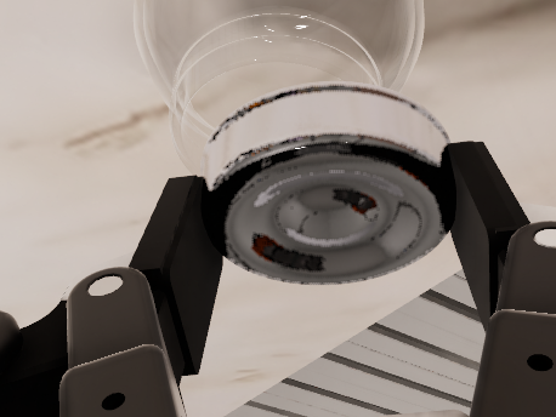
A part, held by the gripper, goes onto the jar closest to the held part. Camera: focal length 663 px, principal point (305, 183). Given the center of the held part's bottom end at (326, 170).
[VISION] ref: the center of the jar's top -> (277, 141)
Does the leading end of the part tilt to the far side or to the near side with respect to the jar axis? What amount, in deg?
near side, 4°
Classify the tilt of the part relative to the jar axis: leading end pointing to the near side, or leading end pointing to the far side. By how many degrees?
near side, 4°
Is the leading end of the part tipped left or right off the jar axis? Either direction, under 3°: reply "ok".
ok
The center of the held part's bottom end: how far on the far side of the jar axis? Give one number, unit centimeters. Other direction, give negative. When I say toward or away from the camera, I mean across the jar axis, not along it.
-0.08
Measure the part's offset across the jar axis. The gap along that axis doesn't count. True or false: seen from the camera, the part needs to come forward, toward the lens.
False
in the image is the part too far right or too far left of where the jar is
too far right
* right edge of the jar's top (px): (385, 139)
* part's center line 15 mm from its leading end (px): (330, 229)
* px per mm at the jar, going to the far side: 3.2
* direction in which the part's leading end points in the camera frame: [-0.04, -0.79, 0.61]
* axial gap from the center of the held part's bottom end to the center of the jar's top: 0.97 cm
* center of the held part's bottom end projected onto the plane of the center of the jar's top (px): (324, 137)
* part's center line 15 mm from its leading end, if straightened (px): (329, 226)
